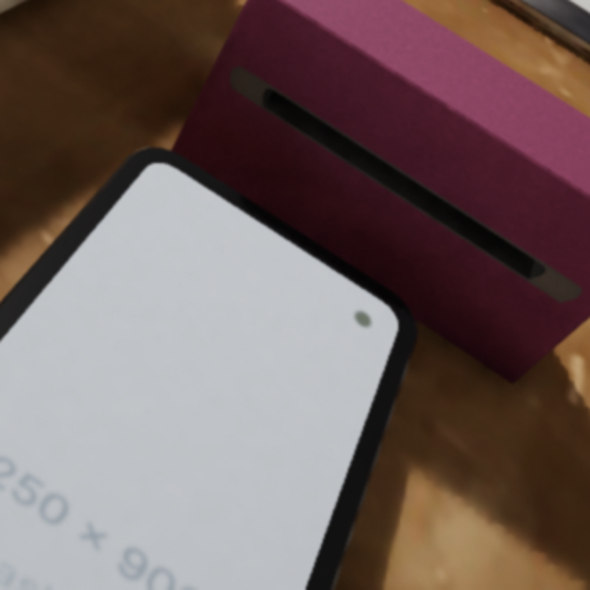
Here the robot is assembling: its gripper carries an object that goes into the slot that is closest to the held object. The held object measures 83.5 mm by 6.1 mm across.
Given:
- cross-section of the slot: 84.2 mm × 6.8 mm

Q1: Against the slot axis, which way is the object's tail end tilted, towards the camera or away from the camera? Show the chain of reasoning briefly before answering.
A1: Leading end at (281, 227)
50 mm back along its center line: (205, 359)
If it were straight, that would be at (191, 372)
The difference has a component of 16.8 px towards the camera
At about 2.64 px/mm, that's 16.8 / 2.64 = 6.4 mm
Its tail end leans asin(6.4 / 50) = 7° that way, so its leading end points away from the camera
Answer: Towards
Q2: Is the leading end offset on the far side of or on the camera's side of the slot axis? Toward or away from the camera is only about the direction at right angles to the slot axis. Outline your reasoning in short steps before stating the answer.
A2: Leading end at (281, 227), slot at (399, 183)
Gap along the axis ≈ 20.7 mm
Pushed straight in, it lands at (311, 178)
Its miss has a component of 40.1 px away from the camera
Scale that way ≈ 2.74 px/mm
Offset = 40.1 / 2.74 = 14.6 mm
Answer: Far side
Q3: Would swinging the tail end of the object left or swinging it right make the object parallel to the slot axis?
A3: Left
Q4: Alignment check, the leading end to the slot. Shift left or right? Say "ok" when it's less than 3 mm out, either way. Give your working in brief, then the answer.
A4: Leading end at (281, 227), slot at (399, 183)
Gap along the axis ≈ 20.7 mm
Pushed straight in, it lands at (311, 178)
Its miss has a component of 78.8 px left
Scale that way ≈ 3.84 px/mm
Offset = 78.8 / 3.84 = 20.5 mm
Answer: Right
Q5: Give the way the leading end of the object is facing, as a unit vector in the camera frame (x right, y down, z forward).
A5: [0.37, -0.43, 0.82]
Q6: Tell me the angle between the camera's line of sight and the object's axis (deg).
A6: 41
